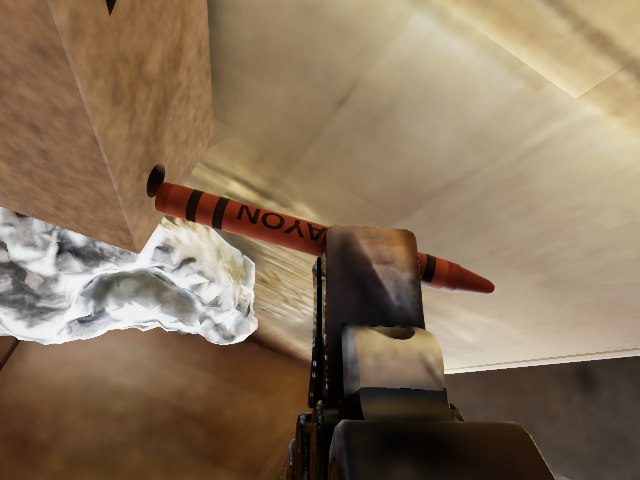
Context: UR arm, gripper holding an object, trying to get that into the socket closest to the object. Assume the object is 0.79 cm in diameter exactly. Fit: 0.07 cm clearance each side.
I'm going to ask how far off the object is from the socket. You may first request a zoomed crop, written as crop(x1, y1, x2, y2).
crop(60, 50, 270, 260)
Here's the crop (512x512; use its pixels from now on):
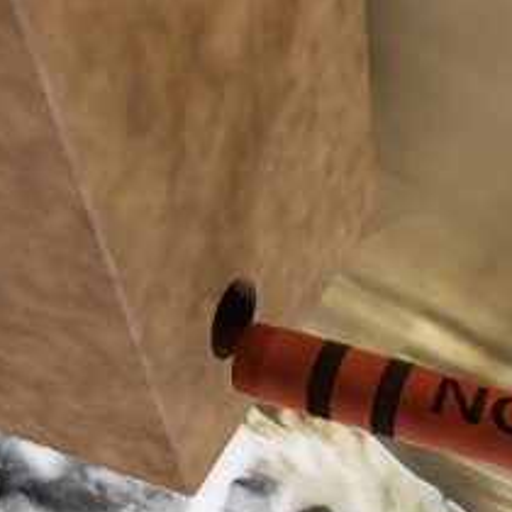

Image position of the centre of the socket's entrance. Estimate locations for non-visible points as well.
(234, 317)

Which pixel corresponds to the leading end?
(244, 356)

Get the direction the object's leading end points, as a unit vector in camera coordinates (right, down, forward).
[-0.96, -0.27, -0.04]

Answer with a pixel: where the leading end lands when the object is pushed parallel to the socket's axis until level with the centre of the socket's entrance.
(206, 343)

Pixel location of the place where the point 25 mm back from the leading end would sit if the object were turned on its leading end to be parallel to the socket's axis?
(479, 436)

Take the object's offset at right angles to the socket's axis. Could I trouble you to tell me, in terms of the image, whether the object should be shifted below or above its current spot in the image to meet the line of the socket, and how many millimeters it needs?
Above, 3.4 mm

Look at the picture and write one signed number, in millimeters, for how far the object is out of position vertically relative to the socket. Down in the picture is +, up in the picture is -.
+3.4 mm

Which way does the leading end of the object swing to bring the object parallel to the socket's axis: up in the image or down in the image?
Up

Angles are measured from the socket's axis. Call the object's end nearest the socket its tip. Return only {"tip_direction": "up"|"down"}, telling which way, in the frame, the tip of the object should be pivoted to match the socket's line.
{"tip_direction": "up"}

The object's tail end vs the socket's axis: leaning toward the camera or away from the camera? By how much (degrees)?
Away, 3°

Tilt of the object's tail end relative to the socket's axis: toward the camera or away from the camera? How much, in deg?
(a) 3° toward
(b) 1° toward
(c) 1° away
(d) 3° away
d

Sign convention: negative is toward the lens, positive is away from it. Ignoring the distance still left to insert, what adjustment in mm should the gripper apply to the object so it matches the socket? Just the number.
4.3

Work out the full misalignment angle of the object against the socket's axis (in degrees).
5°
